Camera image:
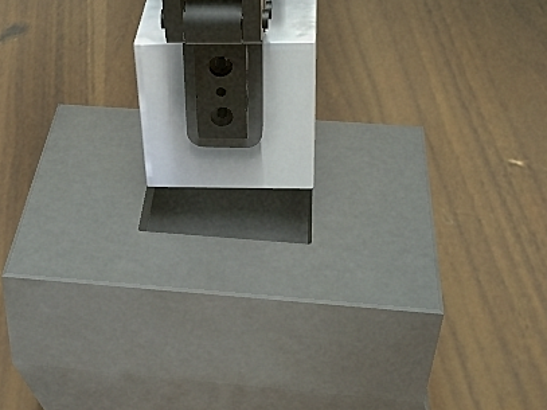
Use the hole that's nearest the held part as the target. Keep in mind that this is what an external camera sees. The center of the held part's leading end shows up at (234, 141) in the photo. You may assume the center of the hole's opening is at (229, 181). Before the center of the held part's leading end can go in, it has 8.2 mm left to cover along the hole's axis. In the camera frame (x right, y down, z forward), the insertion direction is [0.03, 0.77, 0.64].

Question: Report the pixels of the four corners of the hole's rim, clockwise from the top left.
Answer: (158, 126), (313, 136), (311, 244), (137, 230)

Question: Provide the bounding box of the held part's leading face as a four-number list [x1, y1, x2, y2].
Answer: [146, 98, 315, 189]

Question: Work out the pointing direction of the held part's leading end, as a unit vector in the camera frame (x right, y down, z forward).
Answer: [0.10, 0.81, 0.58]

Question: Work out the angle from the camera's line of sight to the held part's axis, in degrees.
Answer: 57°

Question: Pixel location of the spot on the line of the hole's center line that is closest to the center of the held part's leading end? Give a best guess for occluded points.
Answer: (230, 161)

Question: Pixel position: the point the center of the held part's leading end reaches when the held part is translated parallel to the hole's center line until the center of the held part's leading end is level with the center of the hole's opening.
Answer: (233, 161)

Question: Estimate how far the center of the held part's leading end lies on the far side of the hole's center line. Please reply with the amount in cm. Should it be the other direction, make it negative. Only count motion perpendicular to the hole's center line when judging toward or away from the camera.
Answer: 1.10

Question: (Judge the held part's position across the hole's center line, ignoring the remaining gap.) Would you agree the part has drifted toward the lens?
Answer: No

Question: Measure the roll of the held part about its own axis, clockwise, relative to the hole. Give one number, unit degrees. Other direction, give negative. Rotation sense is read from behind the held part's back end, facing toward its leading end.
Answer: 0

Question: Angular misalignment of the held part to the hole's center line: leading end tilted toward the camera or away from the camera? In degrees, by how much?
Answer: toward, 3°

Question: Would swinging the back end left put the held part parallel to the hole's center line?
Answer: no

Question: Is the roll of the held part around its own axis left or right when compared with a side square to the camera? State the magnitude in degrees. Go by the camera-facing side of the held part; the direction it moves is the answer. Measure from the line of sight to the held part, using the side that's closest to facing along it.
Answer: left, 5°
